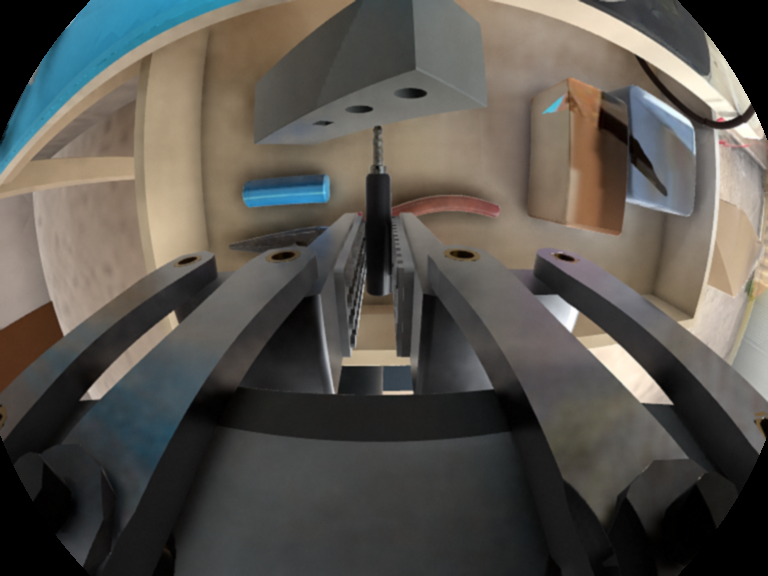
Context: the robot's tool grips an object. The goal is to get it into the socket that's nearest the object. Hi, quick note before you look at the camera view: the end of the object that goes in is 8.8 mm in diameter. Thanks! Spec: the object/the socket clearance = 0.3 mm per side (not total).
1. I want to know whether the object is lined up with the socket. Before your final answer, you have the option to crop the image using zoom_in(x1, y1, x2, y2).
zoom_in(290, 90, 450, 250)
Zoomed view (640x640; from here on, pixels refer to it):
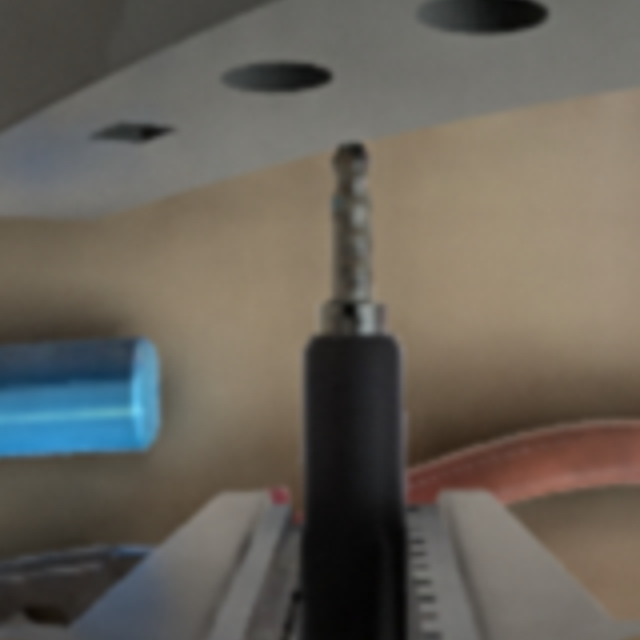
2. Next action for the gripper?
Tilt the object's tail end 4° closer to the camera, pivoting on its leading end. Move the object 6.2 mm left and 1.4 mm closer to the camera. Then guide it straight in.
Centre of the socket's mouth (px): [276, 77]
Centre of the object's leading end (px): [351, 142]
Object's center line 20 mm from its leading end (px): [352, 366]
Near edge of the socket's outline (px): [274, 62]
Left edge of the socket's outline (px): [220, 80]
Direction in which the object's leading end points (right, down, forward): [-0.01, -0.92, -0.40]
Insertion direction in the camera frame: [-0.01, -0.94, -0.33]
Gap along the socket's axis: 5.8 mm
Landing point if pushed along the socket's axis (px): [350, 80]
